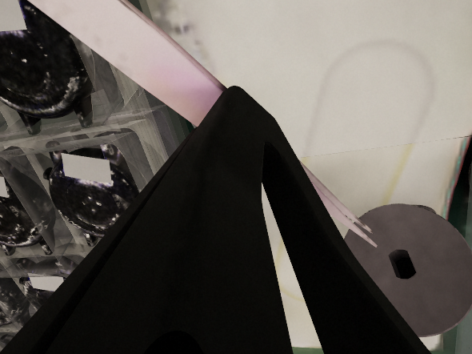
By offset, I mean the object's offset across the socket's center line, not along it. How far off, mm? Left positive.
5.5 mm
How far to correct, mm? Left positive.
-5.5 mm
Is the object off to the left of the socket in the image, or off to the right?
It's off to the left.
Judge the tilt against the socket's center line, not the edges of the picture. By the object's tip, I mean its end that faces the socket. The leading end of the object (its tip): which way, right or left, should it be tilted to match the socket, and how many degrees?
Left, 14.7°
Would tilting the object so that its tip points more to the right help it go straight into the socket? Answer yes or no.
no
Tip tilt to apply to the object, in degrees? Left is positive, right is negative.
+14.7°
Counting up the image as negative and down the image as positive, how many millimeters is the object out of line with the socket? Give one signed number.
-6.0 mm
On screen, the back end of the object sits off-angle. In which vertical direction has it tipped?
Up
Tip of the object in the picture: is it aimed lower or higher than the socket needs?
lower
